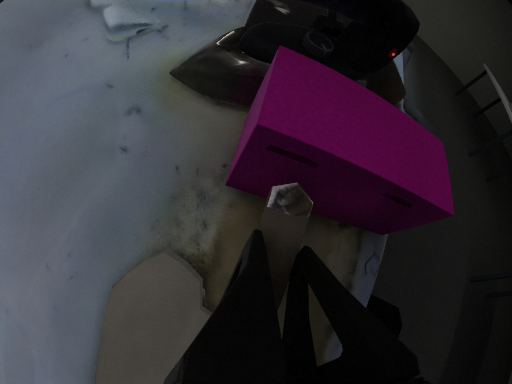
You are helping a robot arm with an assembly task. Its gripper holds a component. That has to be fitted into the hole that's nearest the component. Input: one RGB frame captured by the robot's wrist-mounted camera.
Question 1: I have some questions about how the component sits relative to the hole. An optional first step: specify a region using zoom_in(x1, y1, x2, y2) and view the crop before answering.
zoom_in(180, 120, 370, 310)
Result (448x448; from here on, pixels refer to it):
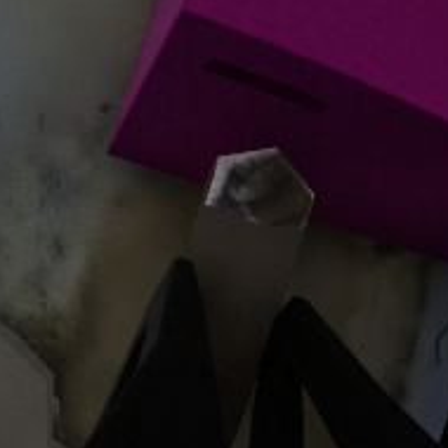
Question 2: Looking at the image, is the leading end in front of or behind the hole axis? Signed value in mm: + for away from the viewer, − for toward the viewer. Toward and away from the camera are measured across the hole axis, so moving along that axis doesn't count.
15.8
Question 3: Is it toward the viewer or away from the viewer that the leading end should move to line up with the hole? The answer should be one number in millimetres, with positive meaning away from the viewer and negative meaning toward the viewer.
-15.8
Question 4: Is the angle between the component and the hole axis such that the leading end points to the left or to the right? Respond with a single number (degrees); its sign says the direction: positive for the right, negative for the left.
7
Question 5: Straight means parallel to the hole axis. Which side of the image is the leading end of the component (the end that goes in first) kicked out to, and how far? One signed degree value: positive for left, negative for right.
-7°
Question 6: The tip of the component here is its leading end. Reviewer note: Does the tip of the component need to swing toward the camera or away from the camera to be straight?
The tip needs to swing 11° away from the camera.
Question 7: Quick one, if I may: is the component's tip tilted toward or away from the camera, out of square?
Toward
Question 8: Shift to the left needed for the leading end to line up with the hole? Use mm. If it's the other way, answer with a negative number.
3.4
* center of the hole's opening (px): (269, 85)
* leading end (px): (275, 147)
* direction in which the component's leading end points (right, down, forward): [0.31, -0.93, 0.17]
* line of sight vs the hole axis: 58°
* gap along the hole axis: 5.8 mm
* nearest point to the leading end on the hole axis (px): (265, 110)
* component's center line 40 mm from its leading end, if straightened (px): (243, 326)
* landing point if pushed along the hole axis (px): (278, 125)
